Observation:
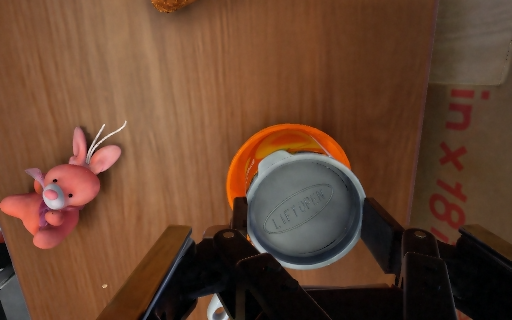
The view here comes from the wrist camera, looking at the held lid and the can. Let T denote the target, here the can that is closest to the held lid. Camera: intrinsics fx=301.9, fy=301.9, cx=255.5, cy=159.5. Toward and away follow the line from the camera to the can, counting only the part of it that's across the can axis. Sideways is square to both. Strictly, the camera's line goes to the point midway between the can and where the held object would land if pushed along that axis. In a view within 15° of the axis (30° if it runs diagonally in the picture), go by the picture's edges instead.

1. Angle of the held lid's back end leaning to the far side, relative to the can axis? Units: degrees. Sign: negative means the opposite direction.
-6
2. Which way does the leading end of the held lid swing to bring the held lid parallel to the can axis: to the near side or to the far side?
Near side
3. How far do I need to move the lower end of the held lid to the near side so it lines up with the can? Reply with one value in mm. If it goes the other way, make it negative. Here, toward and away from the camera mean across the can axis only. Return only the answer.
-0.4
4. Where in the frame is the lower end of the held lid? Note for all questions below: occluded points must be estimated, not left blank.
(302, 208)
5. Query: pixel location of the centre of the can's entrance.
(298, 199)
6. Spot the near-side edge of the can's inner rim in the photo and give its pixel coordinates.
(279, 154)
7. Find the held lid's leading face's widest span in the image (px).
107 px
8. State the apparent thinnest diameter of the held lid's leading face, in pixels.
100 px
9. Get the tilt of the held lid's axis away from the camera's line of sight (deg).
23 degrees
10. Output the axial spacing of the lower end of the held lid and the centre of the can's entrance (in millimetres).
12.2 mm
